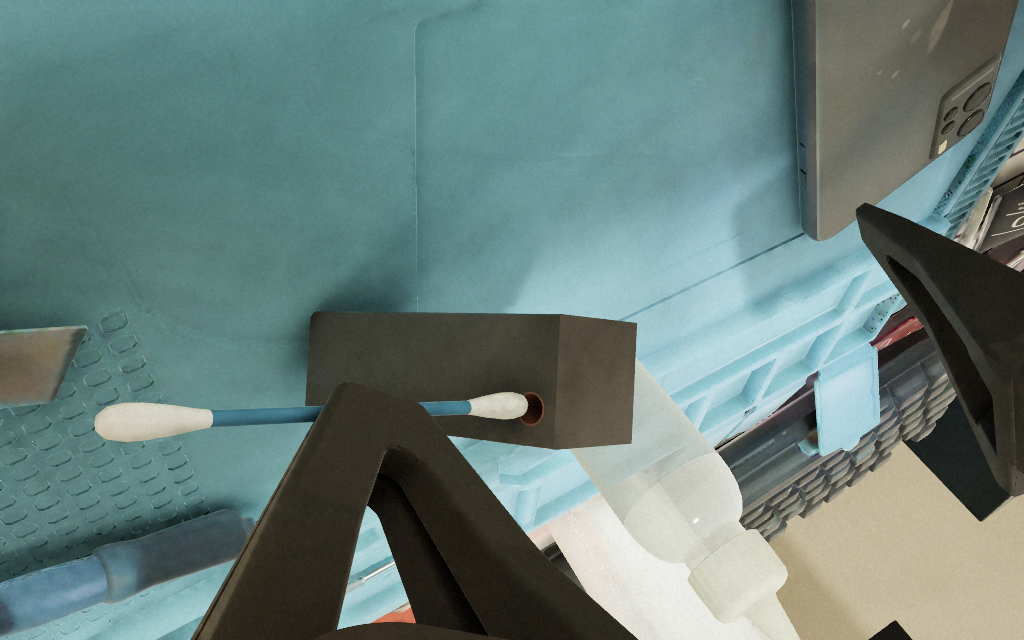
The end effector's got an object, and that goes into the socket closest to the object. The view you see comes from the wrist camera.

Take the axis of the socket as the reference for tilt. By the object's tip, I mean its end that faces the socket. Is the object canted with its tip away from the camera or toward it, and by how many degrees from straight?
Tip toward the camera, 4°
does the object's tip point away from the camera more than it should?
no
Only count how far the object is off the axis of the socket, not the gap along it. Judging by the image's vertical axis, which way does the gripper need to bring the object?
Down
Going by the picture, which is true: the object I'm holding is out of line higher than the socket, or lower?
higher
